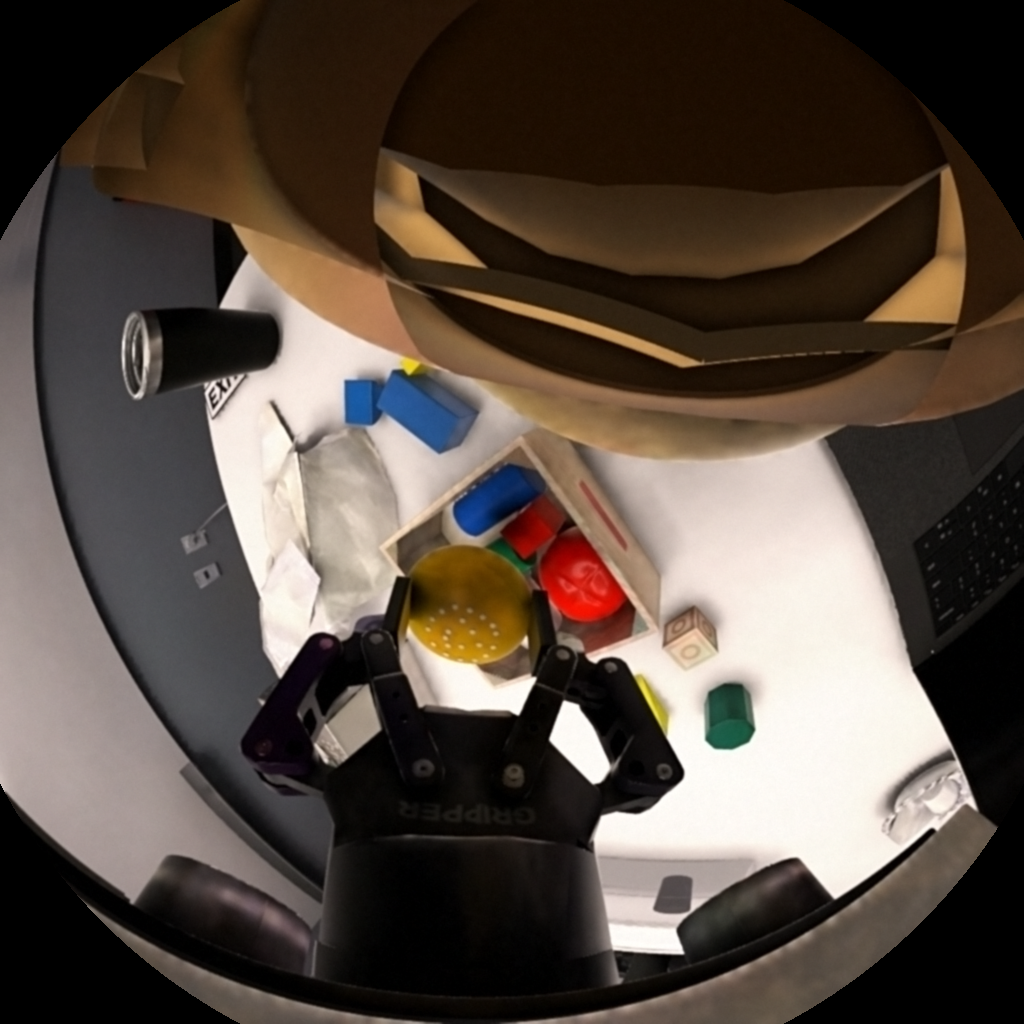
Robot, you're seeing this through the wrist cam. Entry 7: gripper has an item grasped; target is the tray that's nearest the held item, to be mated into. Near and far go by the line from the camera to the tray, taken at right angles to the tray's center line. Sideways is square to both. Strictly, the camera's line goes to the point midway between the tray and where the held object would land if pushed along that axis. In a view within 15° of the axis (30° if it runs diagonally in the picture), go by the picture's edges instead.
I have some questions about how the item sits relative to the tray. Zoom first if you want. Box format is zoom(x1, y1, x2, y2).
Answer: zoom(210, 290, 700, 780)
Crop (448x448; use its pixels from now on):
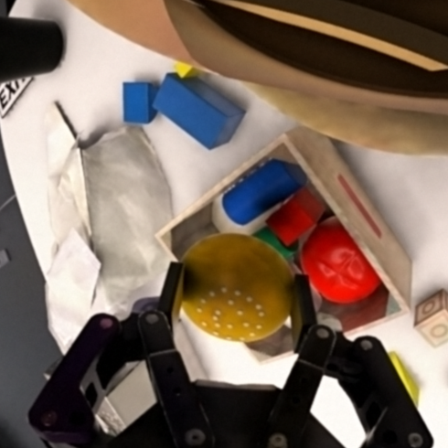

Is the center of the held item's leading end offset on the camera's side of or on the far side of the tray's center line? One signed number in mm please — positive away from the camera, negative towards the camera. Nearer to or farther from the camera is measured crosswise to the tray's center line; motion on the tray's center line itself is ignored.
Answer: -6.6

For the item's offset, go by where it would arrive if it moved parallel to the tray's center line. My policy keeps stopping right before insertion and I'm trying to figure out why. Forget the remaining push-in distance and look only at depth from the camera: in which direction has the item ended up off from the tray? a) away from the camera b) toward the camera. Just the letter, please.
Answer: b

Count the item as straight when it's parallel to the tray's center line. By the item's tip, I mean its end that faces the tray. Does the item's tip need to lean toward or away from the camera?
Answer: It needs to lean toward the camera.

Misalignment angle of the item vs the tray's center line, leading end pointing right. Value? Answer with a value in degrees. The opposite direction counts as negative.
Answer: -12

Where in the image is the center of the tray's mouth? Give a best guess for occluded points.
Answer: (270, 272)

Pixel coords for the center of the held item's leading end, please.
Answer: (236, 284)

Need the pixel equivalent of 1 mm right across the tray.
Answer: 1.6

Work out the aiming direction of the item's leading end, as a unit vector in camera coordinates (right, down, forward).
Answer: [0.10, -0.34, 0.94]

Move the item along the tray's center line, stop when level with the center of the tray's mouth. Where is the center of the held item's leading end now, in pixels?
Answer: (261, 255)
